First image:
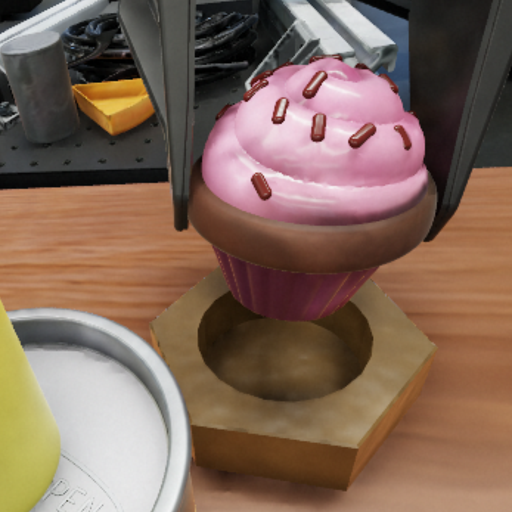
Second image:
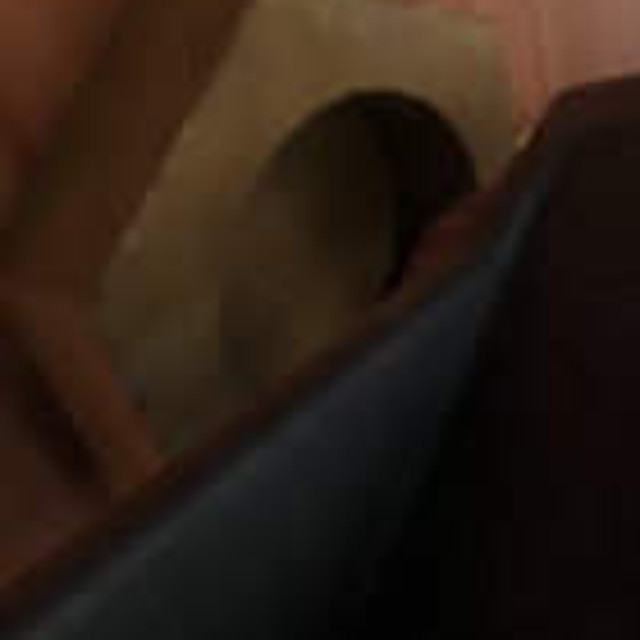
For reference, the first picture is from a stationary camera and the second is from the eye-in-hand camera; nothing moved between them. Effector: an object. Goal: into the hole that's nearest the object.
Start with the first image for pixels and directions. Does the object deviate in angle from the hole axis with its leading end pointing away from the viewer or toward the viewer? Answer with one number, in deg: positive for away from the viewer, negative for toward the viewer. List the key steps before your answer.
Leading end at (286, 285)
50 mm back along its center line: (327, 66)
If it were straight, that would be at (301, 76)
The difference has a component of 10.2 px away from the viewer
At about 2.18 px/mm, that's 10.2 / 2.18 = 4.7 mm
Its tail end leans asin(4.7 / 50) = 5° that way, so its leading end points toward the viewer
So: -5

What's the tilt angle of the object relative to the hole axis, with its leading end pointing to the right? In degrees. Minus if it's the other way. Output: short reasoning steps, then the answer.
Leading end at (286, 285)
50 mm back along its center line: (327, 66)
If it were straight, that would be at (301, 76)
The difference has a component of 25.4 px to the right
At about 5.85 px/mm, that's 25.4 / 5.85 = 4.3 mm
Its tail end leans asin(4.3 / 50) = 5° that way, so its leading end points to the left
So: -5

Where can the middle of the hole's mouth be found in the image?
(281, 333)

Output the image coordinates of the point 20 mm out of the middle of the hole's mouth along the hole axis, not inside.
(285, 277)

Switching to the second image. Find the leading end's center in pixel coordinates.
(484, 315)

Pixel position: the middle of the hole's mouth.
(369, 282)

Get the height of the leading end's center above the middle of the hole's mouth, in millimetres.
17.6

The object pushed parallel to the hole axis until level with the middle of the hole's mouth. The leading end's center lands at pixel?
(369, 279)

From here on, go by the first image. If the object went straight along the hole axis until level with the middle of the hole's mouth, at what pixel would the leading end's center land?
(283, 334)
